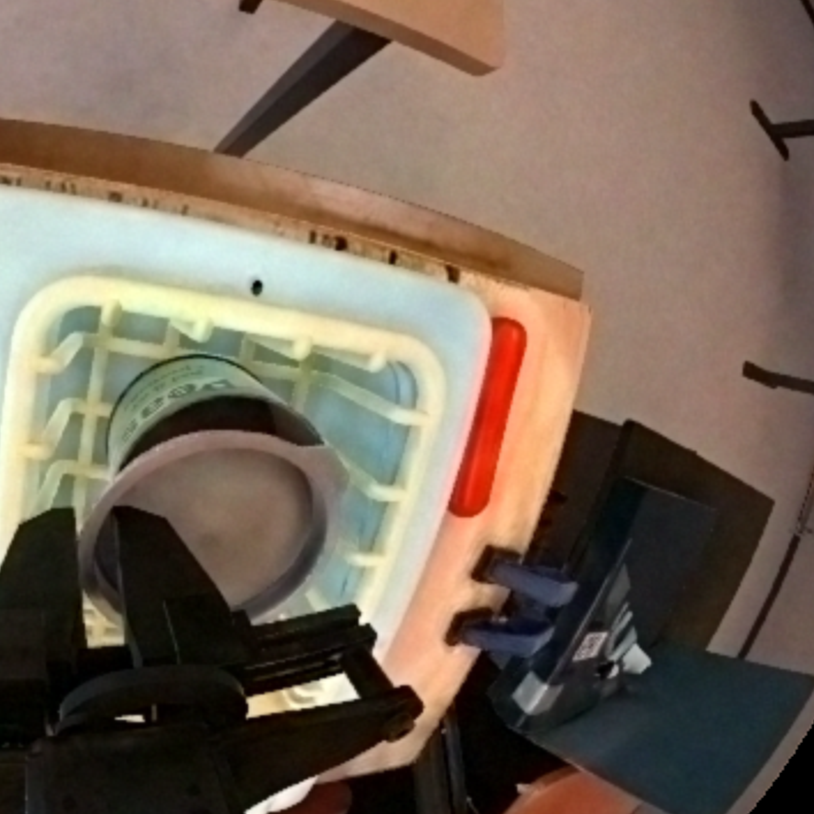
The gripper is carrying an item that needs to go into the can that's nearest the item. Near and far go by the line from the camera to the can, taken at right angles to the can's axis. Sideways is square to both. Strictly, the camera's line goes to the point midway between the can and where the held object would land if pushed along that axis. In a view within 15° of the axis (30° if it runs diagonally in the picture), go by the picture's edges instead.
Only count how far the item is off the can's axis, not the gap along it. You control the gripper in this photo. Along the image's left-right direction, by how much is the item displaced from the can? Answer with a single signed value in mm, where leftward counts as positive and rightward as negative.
+7.9 mm
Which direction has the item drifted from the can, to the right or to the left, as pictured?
It has drifted to the left.
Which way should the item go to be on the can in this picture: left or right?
right
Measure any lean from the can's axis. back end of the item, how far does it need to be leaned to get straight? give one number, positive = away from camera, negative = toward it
-8°
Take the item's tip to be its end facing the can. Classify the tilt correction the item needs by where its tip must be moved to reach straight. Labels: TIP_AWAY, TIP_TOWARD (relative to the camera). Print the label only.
TIP_AWAY
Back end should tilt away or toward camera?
toward
